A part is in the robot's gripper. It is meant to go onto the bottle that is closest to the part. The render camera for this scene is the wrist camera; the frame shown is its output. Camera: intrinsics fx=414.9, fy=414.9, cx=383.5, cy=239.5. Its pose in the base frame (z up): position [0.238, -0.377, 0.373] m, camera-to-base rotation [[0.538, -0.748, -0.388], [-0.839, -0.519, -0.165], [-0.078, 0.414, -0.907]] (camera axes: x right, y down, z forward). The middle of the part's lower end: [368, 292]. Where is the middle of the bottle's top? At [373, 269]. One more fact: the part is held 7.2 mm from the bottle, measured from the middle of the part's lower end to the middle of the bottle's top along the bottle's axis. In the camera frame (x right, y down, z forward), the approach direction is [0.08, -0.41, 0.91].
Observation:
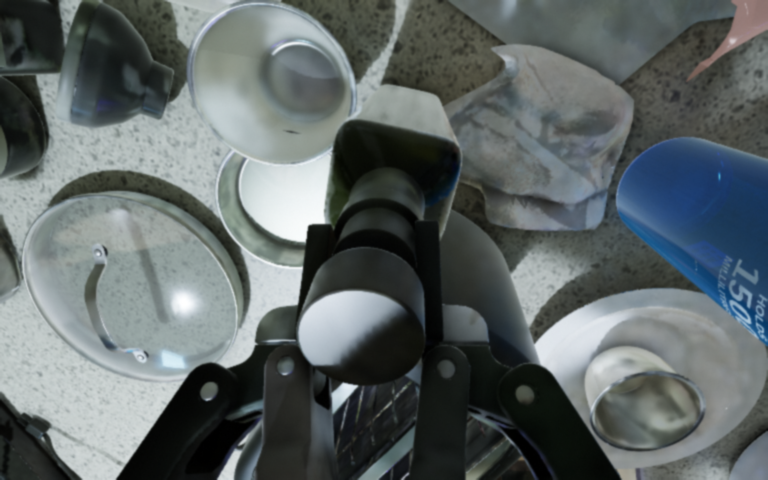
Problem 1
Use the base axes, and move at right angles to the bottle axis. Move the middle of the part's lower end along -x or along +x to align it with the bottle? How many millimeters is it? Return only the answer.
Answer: +x, 3.2 mm

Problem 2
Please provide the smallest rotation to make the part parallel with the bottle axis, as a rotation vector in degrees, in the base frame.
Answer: [-3, 4, 0]

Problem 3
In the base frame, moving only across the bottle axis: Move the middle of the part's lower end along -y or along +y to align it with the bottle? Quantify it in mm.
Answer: +y, 1.2 mm

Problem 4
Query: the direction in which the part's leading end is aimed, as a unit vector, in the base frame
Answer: [0.06, 0.05, -1.00]

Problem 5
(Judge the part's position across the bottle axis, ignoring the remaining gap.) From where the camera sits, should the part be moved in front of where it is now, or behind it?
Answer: in front

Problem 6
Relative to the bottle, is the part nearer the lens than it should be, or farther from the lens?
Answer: Farther

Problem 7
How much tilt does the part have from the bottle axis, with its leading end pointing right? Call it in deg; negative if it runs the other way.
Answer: -1.4

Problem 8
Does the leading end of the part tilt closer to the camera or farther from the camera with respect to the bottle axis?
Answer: closer

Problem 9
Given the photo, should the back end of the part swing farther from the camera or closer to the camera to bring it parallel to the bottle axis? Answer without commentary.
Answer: closer
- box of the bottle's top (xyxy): [330, 229, 416, 306]
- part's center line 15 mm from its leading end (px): [361, 330]
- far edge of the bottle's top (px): [365, 305]
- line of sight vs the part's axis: 36.8°
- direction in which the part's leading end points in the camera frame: [0.07, -0.49, 0.87]
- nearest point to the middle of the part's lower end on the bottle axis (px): [370, 282]
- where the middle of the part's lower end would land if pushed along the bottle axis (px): [371, 279]
